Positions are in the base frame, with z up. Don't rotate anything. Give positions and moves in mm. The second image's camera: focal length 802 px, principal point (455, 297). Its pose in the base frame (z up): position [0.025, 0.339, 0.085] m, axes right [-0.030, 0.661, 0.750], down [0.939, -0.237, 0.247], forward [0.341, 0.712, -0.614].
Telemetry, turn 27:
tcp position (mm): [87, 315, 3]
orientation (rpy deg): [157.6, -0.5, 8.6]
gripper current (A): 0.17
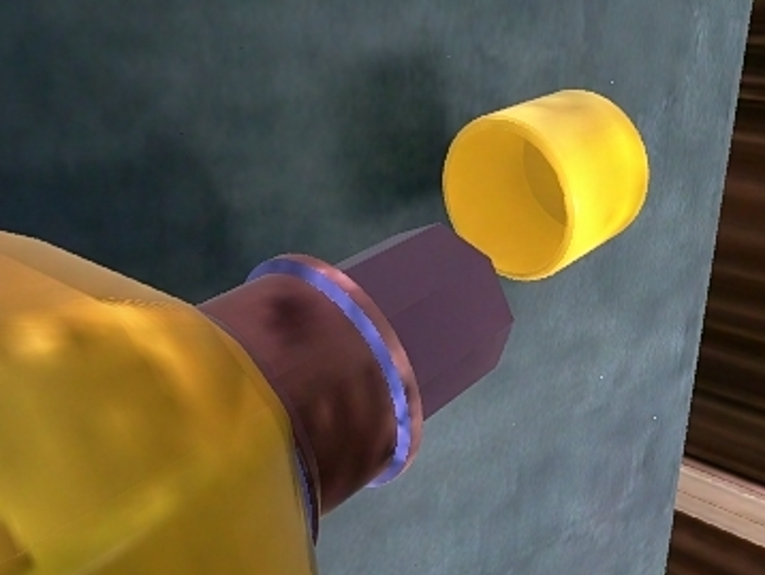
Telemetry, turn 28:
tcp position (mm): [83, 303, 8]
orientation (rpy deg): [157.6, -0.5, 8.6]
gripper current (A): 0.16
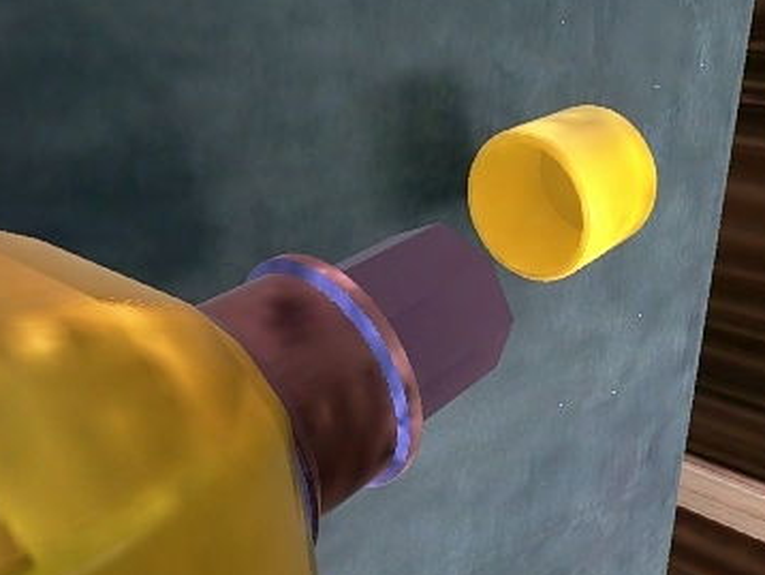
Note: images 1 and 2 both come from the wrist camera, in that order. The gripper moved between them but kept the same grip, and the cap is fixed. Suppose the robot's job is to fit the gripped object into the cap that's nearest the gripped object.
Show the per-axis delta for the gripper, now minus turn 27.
[-4, -12, 5]
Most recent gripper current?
0.16 A
